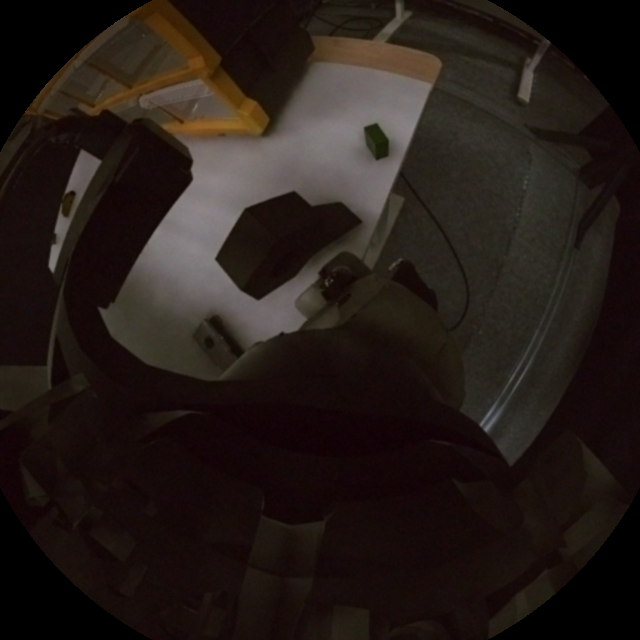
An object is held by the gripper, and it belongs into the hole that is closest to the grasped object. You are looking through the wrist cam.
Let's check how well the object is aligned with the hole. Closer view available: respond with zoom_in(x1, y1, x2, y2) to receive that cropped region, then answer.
zoom_in(240, 220, 350, 330)
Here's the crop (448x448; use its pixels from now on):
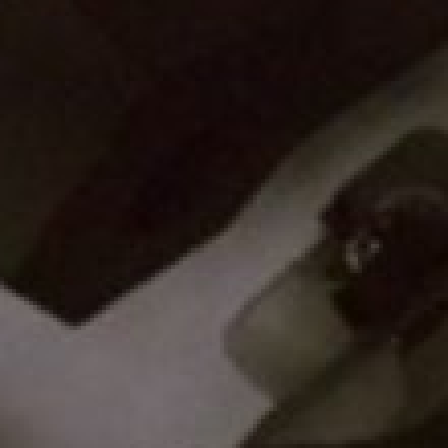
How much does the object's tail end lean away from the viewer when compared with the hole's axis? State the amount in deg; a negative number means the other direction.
13
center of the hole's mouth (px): [195, 173]
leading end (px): [274, 280]
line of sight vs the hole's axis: 71°
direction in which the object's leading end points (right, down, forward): [-0.68, -0.72, -0.14]
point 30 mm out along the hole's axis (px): [322, 307]
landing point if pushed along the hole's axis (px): [188, 187]
